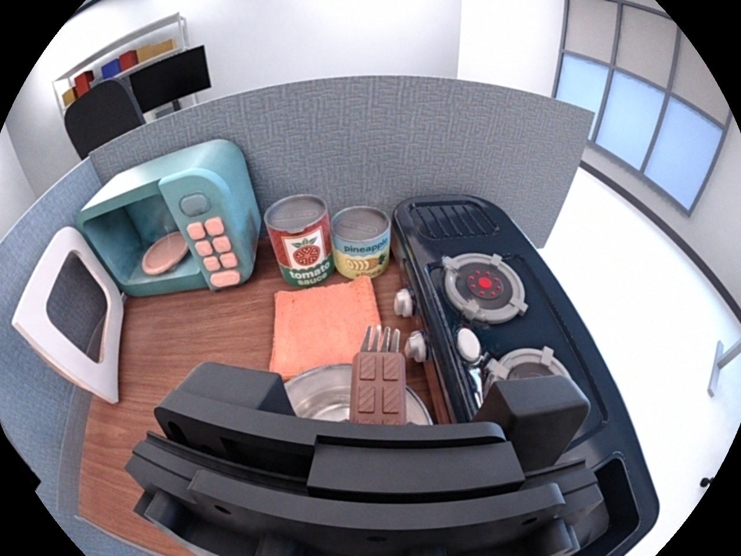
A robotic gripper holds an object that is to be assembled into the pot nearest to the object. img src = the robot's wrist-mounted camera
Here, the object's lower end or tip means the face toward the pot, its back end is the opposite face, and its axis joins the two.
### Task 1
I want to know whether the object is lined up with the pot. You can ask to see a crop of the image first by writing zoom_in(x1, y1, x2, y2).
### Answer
zoom_in(150, 176, 530, 556)
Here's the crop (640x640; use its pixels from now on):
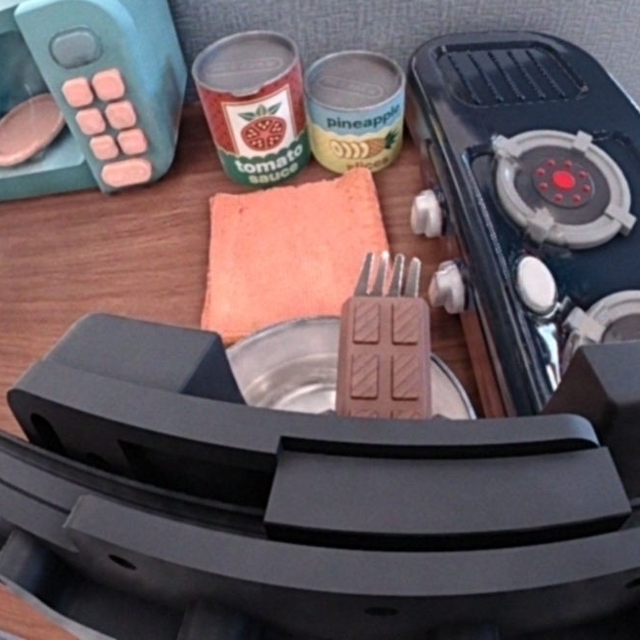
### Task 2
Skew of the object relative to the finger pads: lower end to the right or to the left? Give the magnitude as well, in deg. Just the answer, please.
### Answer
1 degree left
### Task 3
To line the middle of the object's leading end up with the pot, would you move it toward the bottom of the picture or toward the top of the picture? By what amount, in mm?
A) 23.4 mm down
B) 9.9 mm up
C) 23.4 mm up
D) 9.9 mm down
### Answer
A
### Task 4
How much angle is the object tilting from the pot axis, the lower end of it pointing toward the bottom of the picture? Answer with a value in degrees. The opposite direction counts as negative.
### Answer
0
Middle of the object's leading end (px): [383, 385]
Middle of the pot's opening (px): [323, 451]
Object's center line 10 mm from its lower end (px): [384, 377]
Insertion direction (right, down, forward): [0.01, 0.68, 0.73]
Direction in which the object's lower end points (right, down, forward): [-0.01, 0.67, 0.74]
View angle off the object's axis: 16 degrees
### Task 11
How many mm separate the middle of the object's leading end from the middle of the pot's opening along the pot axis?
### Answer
Unclear from nearly end-on: roughly 0 to 19 mm. A look from the side would help.
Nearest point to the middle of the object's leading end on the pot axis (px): [318, 446]
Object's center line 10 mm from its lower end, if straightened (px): [384, 377]
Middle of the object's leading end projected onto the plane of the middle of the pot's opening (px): [383, 394]
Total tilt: 1 degree
